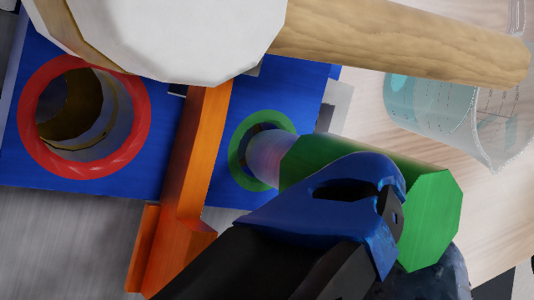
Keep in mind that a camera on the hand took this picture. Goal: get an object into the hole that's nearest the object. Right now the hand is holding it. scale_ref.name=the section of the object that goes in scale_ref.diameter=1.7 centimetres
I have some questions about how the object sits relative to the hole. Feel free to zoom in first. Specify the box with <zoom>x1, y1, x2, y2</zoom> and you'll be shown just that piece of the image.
<zoom>180, 110, 340, 270</zoom>
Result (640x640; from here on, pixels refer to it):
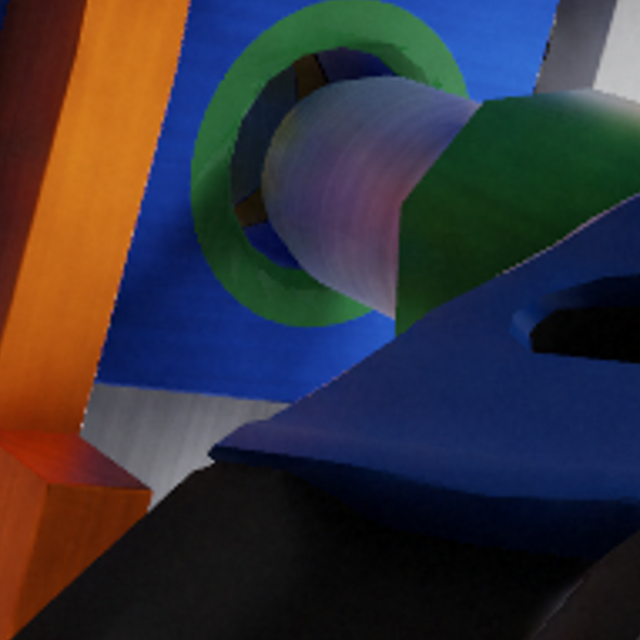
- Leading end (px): (339, 170)
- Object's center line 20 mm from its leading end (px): (495, 235)
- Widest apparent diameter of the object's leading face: 192 px
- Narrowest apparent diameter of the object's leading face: 154 px
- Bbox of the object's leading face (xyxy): [256, 75, 417, 262]
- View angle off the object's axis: 36.4 deg
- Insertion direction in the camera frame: [-0.56, -0.22, 0.80]
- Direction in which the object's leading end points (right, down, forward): [-0.55, -0.23, 0.80]
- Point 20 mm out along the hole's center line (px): (493, 228)
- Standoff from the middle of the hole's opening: 3 mm
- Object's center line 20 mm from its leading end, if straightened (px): (498, 234)
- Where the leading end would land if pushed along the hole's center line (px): (321, 162)
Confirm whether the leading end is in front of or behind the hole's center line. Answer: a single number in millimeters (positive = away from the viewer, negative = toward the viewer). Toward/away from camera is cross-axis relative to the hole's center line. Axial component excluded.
-2
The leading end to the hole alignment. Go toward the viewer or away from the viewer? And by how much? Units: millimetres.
Away, 2 mm
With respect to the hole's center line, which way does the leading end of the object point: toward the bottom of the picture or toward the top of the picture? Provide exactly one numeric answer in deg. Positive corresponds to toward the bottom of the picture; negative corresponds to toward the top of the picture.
-0.3
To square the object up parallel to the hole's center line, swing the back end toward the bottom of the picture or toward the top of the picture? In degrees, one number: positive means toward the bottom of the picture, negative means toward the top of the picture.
-0.3
